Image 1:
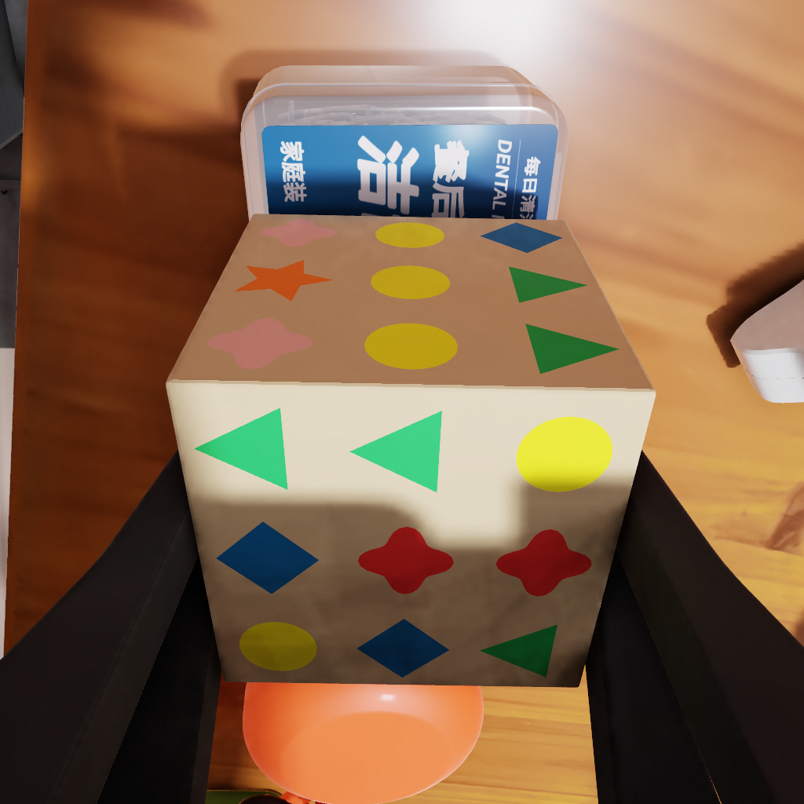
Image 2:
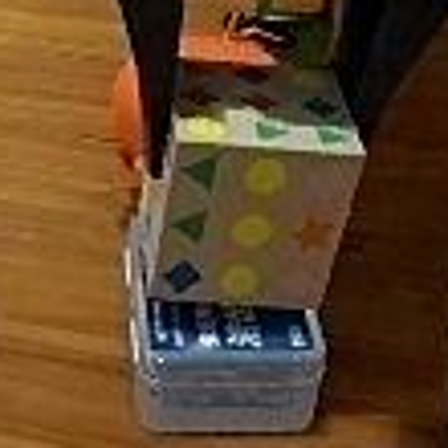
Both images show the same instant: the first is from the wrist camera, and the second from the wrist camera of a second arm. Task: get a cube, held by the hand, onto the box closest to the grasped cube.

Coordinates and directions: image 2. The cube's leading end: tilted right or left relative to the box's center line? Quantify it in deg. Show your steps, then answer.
Leading end at [224, 257]
50 mm back along its center line: [256, 117]
If it were straight, that would be at [241, 116]
The difference has a component of 15.7 px right
At about 3.32 px/mm, that's 15.7 / 3.32 = 4.7 mm
Its back end leans asin(4.7 / 50) = 5° that way, so its leading end points left
So: Left, 5 deg

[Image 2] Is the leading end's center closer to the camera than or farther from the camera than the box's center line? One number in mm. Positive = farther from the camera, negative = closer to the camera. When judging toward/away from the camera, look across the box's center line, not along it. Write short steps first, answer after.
Image 2: leading end at [224, 257], box at [221, 279]
Image 1: leading end at [406, 352], box at [404, 328]
Let g be the gap along the axis, d the offset away from image 2's camera, and s the offset to the right in image 2
s ≈ 0.4 mm
In image 2 it looks 7.3 mm out along the axis: 0.84 g + 0.55 d = 7.3
In image 1 it looks 4.5 mm out along the axis: 0.49 g + 0.82 d - 0.3 s = 4.5
Solving: g = 8.2 mm, d = 0.7 mm
So: 0.7
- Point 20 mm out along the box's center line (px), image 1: [414, 382]
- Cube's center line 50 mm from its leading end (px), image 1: [405, 534]
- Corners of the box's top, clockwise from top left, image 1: [234, 98], [576, 97], [520, 485], [279, 497]
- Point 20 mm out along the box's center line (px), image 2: [227, 227]
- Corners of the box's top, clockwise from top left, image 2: [128, 211], [287, 210], [330, 358], [143, 360]
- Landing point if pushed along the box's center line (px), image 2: [222, 278]
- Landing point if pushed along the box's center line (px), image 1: [402, 331]

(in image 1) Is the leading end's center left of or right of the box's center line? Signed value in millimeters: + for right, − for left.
-0.6

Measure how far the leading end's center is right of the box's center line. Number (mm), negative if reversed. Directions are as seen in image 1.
-0.6

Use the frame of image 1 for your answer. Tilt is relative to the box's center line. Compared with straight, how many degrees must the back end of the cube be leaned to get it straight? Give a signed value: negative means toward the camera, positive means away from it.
+2°

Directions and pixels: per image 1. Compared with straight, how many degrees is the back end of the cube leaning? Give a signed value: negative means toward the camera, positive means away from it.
-2°
